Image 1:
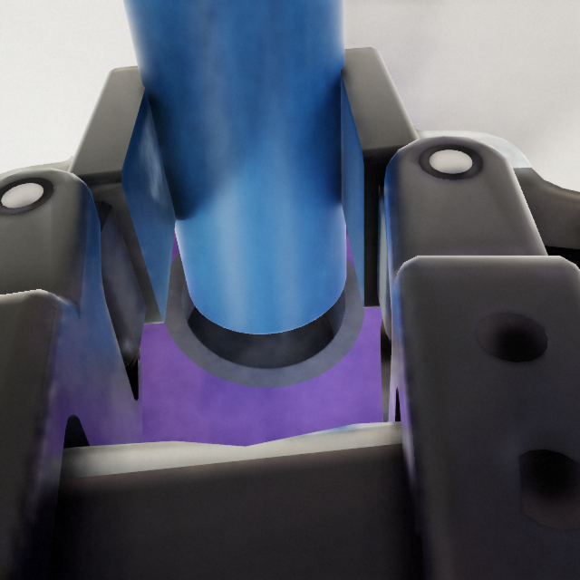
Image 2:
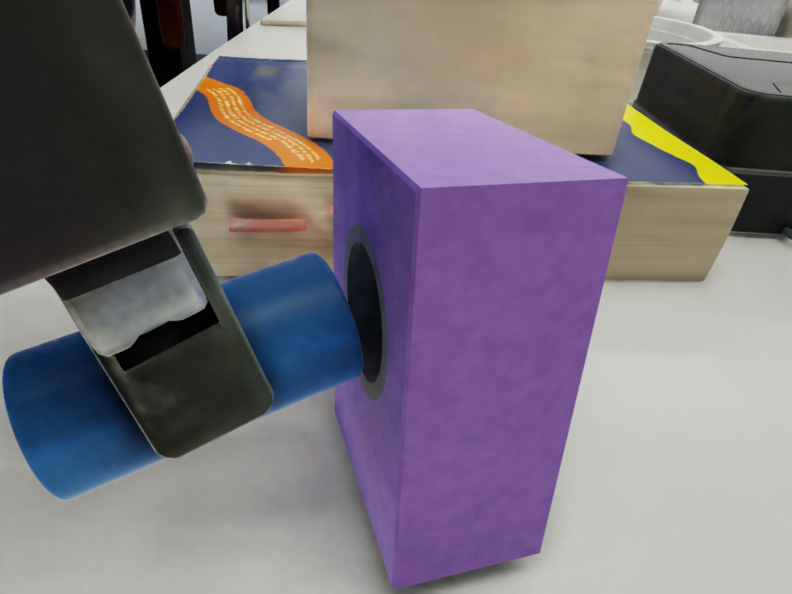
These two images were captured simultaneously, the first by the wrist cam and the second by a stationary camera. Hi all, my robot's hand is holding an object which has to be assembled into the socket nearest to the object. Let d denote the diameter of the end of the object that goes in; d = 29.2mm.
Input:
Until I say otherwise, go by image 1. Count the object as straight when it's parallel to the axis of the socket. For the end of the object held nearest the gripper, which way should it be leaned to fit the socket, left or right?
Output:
right
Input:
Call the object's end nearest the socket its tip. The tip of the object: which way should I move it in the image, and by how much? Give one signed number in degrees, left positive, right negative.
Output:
10°
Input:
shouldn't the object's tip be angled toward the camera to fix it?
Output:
no
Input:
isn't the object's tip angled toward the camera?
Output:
yes
